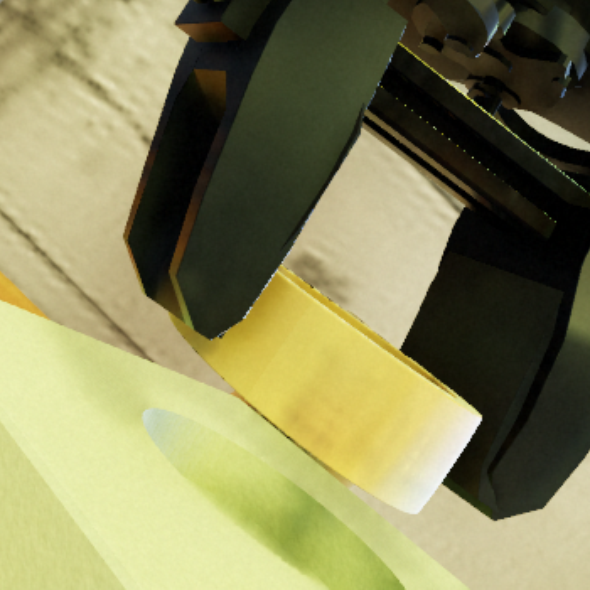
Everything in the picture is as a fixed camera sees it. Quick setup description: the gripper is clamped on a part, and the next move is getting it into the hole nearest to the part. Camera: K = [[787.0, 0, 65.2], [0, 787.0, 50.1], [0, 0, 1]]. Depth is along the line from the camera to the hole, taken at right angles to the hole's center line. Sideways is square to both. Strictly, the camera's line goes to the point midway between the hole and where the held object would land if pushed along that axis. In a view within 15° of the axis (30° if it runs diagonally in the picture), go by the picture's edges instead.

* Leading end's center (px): (284, 400)
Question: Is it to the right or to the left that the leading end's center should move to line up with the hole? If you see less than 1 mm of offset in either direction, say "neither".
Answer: Right
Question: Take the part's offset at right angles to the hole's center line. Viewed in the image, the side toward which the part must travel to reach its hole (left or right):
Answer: Right
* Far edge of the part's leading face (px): (296, 384)
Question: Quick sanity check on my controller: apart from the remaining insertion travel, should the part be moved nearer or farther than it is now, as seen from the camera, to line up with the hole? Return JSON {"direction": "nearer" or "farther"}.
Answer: {"direction": "farther"}
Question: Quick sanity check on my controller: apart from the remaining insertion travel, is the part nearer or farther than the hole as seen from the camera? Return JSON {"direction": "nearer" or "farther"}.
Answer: {"direction": "nearer"}
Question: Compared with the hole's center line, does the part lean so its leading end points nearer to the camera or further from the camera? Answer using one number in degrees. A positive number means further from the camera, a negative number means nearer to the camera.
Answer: 2
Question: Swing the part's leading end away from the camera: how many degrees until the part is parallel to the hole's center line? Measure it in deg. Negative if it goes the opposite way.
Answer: -2
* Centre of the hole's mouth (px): (270, 501)
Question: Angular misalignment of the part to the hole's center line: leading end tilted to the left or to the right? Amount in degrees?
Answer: Left, 6°
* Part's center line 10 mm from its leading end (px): (324, 342)
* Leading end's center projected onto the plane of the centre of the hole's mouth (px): (239, 484)
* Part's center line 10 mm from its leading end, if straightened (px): (318, 337)
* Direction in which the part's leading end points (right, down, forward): [-0.58, 0.82, -0.03]
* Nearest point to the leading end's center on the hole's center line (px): (314, 417)
